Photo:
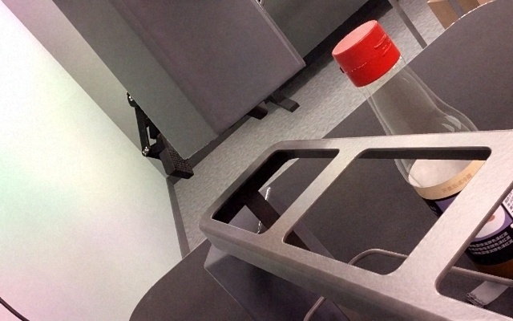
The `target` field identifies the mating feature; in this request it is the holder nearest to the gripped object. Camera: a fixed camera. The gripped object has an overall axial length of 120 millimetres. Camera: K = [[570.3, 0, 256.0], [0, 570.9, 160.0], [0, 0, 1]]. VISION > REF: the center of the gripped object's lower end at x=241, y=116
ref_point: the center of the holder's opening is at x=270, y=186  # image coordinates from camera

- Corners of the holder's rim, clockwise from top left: x=274, y=149, x=343, y=149, x=263, y=237, x=208, y=218
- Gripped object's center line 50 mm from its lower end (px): x=158, y=11
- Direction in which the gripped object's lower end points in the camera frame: [0.62, 0.78, 0.10]
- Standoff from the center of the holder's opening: 33.1 mm
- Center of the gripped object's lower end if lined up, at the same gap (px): x=218, y=128
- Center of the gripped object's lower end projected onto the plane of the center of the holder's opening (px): x=294, y=177

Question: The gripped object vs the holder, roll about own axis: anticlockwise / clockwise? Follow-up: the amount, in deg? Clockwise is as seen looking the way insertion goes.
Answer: Anticlockwise, 5 degrees

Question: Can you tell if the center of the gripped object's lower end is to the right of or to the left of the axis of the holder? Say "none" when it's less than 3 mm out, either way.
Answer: Right

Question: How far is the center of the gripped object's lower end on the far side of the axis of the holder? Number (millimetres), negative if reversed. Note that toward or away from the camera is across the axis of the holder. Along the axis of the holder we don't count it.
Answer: -10.9

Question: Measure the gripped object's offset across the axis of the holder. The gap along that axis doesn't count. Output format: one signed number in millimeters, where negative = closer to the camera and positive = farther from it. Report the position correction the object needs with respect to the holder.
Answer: 10.9

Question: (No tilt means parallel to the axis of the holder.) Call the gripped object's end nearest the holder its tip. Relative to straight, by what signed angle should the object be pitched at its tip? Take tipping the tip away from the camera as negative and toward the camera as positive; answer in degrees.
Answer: -11°
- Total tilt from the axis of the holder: 11 degrees
